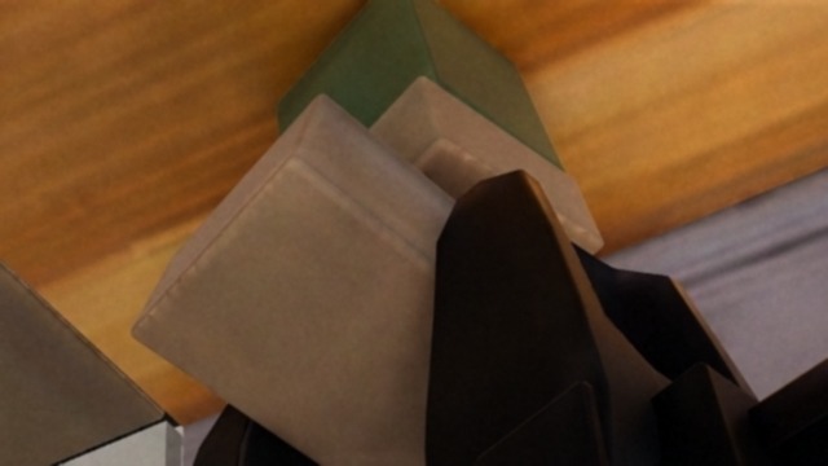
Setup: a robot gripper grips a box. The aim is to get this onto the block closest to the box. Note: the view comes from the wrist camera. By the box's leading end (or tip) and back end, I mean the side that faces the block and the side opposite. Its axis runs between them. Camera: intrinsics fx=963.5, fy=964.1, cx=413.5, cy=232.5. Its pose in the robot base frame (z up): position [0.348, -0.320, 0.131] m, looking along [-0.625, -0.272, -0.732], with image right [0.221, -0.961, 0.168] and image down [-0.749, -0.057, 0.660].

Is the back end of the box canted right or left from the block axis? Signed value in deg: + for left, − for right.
+13

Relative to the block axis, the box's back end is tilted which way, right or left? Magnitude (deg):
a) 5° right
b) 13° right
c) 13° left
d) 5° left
c
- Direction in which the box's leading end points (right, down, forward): [0.10, -0.53, 0.84]

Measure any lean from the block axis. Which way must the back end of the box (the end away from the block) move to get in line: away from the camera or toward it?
Away from the camera

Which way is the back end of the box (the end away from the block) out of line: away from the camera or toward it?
Toward it

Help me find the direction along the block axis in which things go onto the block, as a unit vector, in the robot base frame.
[0.00, 0.00, -1.00]

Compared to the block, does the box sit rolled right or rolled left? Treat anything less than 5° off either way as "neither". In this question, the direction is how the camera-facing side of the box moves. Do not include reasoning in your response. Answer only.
neither
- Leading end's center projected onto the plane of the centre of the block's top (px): (429, 264)
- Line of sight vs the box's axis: 38°

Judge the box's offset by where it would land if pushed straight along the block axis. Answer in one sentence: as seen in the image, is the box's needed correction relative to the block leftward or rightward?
Its needed correction is rightward.

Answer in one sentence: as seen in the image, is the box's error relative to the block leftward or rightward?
Its error is leftward.
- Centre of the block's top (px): (449, 270)

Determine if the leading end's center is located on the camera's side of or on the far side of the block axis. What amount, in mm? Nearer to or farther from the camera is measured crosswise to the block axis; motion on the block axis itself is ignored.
Camera's side, 2 mm
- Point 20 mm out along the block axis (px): (484, 394)
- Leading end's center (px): (447, 333)

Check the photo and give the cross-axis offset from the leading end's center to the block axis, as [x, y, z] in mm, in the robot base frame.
[-0.9, -2.9, 0.0]

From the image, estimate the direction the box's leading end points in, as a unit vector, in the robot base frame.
[-0.10, -0.30, -0.95]
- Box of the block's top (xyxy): [283, 136, 610, 376]
